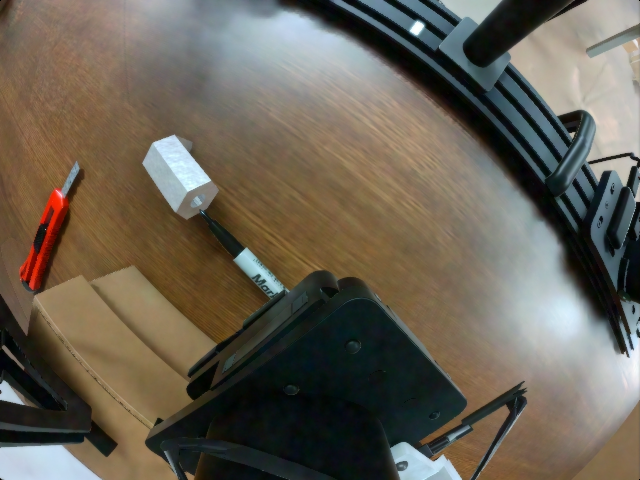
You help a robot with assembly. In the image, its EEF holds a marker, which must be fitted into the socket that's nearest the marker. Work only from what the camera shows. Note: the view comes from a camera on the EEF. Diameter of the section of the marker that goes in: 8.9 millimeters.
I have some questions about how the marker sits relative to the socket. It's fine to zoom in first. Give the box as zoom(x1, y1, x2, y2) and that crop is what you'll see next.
zoom(170, 160, 270, 260)
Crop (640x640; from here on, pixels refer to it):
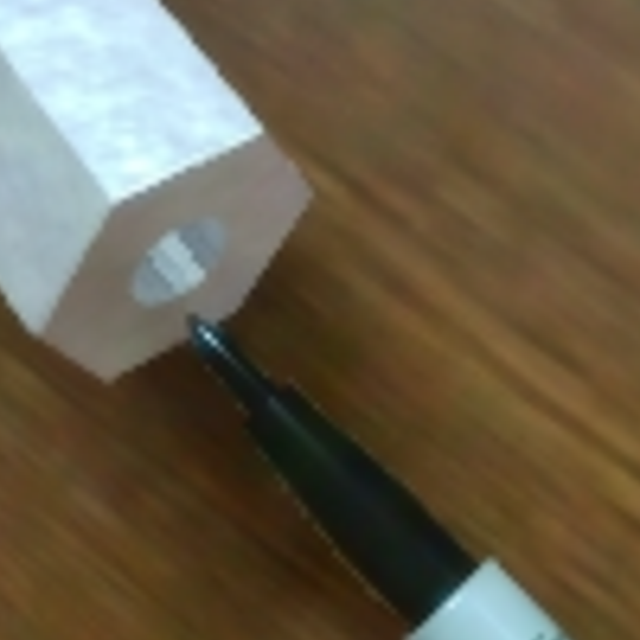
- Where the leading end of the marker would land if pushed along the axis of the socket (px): (168, 290)
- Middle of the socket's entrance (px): (179, 262)
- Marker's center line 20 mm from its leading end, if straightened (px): (315, 476)
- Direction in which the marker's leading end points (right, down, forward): [-0.66, -0.73, -0.19]
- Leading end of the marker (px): (189, 316)

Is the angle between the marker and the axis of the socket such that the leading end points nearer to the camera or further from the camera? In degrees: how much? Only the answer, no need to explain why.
17° nearer

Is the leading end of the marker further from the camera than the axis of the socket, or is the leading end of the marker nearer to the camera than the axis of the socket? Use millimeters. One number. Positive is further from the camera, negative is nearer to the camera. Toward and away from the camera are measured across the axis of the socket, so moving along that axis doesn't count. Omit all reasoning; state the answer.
2.8
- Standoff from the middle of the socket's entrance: 3.5 mm

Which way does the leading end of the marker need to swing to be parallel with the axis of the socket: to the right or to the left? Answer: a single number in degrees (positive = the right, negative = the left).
3

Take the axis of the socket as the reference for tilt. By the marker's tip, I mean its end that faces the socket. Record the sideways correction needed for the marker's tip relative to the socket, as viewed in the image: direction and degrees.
Right, 3°
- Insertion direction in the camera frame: [-0.68, -0.72, 0.11]
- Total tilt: 17°
